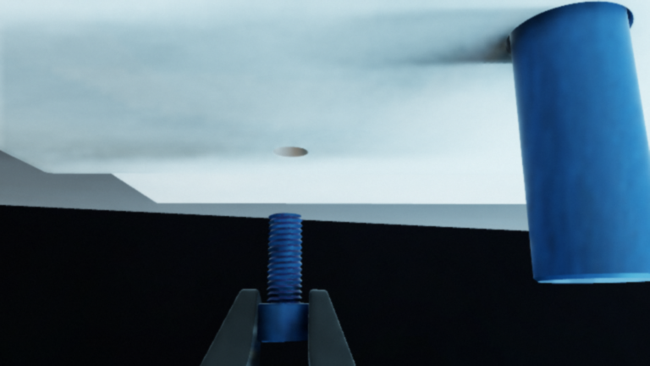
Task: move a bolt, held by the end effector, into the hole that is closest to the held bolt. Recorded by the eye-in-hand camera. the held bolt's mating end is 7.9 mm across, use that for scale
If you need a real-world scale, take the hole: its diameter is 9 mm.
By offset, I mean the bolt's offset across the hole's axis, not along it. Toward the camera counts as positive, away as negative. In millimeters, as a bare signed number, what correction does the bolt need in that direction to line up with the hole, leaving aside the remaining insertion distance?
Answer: -8.7

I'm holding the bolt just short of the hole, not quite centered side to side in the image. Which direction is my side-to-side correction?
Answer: Rightward.
